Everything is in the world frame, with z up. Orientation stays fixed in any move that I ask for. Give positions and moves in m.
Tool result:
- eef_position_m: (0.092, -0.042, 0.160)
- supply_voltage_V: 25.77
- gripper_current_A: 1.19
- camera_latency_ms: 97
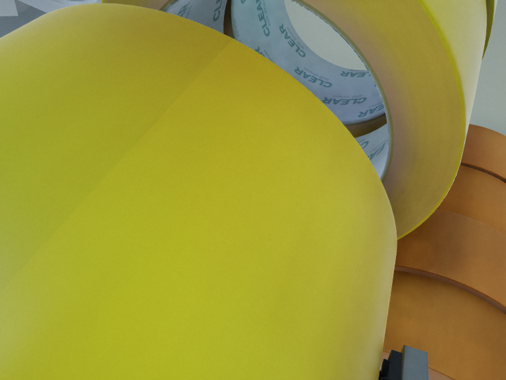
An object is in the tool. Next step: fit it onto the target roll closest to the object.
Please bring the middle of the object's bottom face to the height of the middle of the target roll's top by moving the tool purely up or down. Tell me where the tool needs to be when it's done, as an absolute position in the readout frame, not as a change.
(0.092, -0.042, 0.129)
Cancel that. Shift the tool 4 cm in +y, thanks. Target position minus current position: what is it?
(0.000, 0.040, 0.000)
